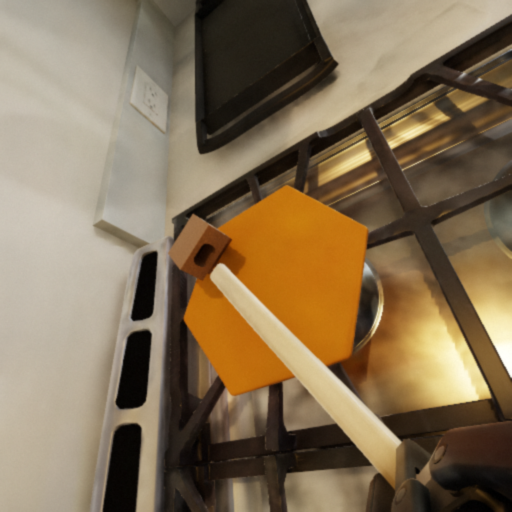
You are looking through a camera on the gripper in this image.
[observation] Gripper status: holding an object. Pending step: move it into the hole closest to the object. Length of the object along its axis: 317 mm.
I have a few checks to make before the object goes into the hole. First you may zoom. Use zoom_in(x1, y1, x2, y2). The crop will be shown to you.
zoom_in(160, 210, 260, 310)
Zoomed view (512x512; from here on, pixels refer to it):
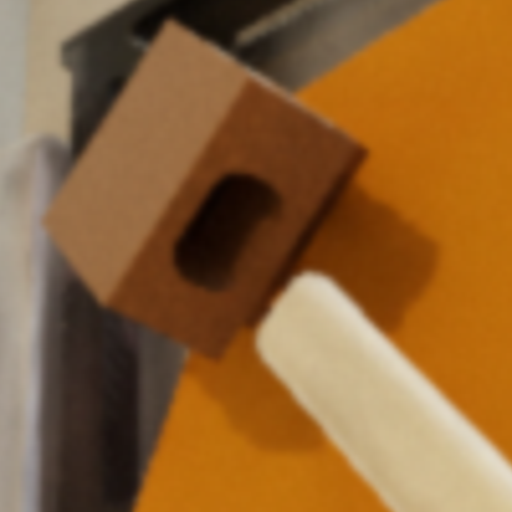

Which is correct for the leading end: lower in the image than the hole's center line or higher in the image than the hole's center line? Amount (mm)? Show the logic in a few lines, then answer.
Leading end at [287, 308], hole at [228, 232]
Gap along the axis ≈ 19.9 mm
Pushed straight in, it lands at [243, 265]
Its miss has a component of 34.8 px down in the image
Scale that way ≈ 5.84 px/mm
Offset = 34.8 / 5.84 = 6.0 mm
=> 6.0 mm lower

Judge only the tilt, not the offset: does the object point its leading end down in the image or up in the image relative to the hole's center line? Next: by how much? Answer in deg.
11° up
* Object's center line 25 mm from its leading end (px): [369, 396]
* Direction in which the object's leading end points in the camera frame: [-0.55, -0.46, 0.69]
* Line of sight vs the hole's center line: 26°
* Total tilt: 13°
